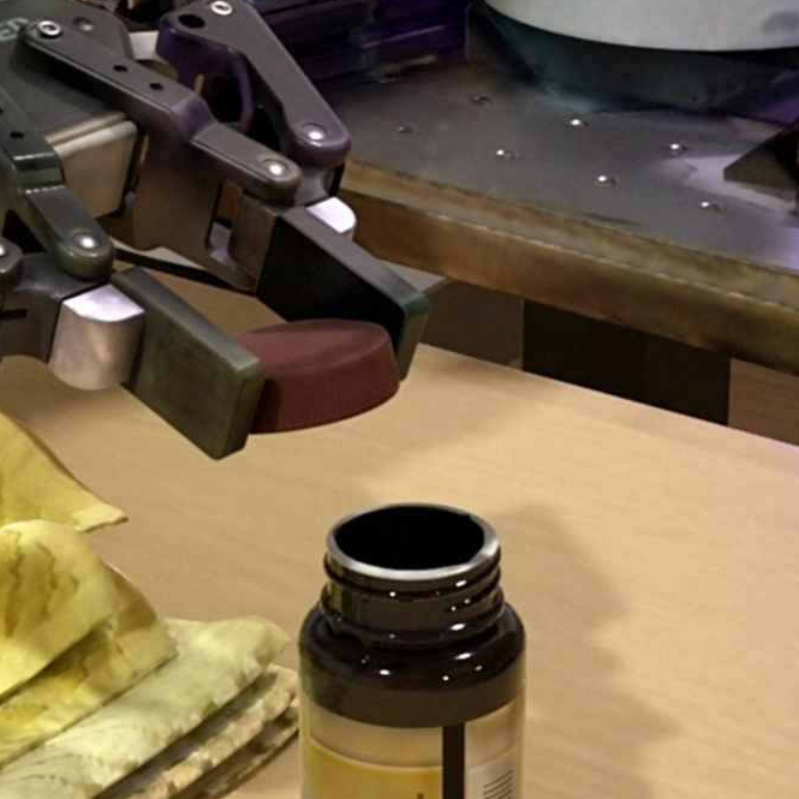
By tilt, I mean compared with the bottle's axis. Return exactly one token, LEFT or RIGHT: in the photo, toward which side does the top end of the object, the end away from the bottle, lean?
LEFT
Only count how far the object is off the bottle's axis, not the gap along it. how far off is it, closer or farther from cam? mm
closer, 10.0 mm
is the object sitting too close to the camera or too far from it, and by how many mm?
too close to the camera, 10.0 mm
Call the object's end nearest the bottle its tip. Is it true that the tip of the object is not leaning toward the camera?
No
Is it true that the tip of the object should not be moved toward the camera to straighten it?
Yes
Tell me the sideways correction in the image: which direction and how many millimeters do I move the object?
Right, 23.0 mm
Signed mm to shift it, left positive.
-23.0 mm
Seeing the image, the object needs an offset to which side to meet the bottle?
The right
